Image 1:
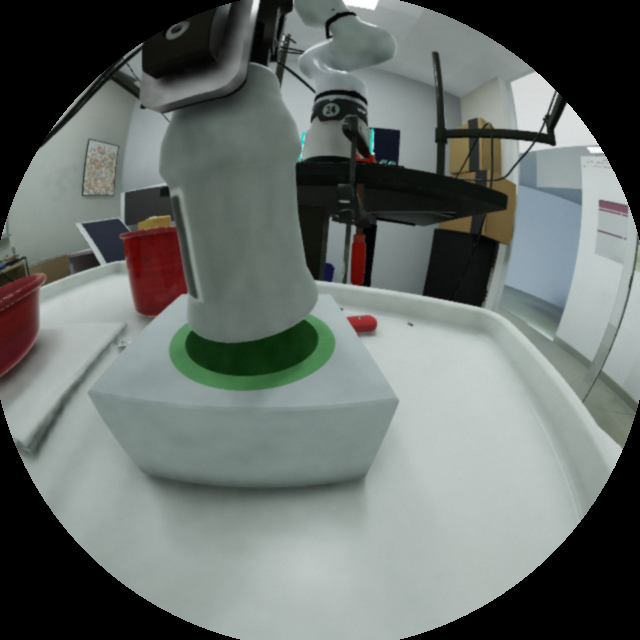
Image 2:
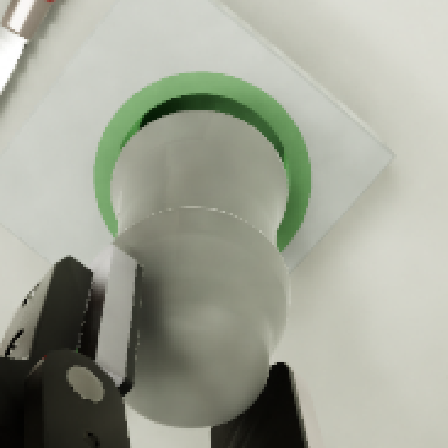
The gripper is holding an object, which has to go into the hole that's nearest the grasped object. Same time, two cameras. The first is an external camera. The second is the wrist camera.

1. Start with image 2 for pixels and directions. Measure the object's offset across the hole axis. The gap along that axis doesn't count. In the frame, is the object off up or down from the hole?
up
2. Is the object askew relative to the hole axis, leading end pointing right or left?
Left
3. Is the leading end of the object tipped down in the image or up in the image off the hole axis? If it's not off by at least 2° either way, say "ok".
Up
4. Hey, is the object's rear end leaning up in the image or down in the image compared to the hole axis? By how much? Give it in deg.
Down, 12°
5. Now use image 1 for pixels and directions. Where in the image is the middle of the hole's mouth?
(251, 334)
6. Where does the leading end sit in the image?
(251, 300)
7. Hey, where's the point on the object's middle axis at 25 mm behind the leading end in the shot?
(238, 226)
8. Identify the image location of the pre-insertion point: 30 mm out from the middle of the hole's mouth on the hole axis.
(249, 247)
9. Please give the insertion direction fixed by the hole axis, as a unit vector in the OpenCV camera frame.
[-0.08, 0.91, 0.40]
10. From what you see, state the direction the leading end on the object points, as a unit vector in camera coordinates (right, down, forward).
[0.03, 0.82, 0.57]
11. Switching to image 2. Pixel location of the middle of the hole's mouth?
(201, 181)
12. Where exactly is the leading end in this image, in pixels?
(199, 190)
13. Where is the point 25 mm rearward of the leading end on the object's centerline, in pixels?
(196, 242)
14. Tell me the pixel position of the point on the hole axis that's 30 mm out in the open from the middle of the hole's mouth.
(193, 213)
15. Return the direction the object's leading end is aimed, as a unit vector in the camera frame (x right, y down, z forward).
[0.09, -0.44, 0.89]
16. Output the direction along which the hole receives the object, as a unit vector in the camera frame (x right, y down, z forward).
[0.14, -0.24, 0.96]
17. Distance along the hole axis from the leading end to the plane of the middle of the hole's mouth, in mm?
12.2 mm
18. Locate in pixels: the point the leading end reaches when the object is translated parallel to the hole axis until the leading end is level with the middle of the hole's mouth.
(202, 178)
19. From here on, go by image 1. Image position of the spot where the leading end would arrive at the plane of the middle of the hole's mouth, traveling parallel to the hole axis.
(253, 333)
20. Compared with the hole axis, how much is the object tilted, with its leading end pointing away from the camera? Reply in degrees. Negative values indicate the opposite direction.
8
